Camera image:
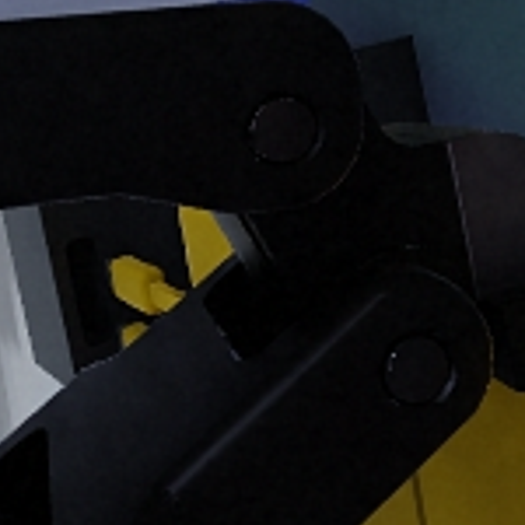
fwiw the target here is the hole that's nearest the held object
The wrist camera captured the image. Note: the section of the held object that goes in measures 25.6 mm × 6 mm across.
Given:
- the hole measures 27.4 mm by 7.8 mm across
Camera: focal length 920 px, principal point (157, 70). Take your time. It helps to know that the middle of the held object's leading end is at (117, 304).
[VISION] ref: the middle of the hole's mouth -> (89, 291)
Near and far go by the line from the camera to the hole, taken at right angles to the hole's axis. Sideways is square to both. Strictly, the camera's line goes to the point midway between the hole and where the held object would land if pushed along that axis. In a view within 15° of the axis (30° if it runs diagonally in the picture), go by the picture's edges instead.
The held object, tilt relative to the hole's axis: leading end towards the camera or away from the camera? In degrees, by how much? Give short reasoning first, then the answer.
If it were straight, the held object would be seen about 24° from end-on
It's seen about 25° from end-on
Its tail end leans 25 - 24 = 1° away from the camera, so its leading end points towards the camera
Final answer: Towards, 1°
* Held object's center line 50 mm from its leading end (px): (216, 357)
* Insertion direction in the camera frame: [-0.41, 0.06, 0.91]
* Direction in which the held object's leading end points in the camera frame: [-0.42, 0.03, 0.91]
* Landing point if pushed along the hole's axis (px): (99, 295)
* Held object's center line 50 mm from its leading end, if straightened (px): (215, 350)
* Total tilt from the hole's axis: 2°
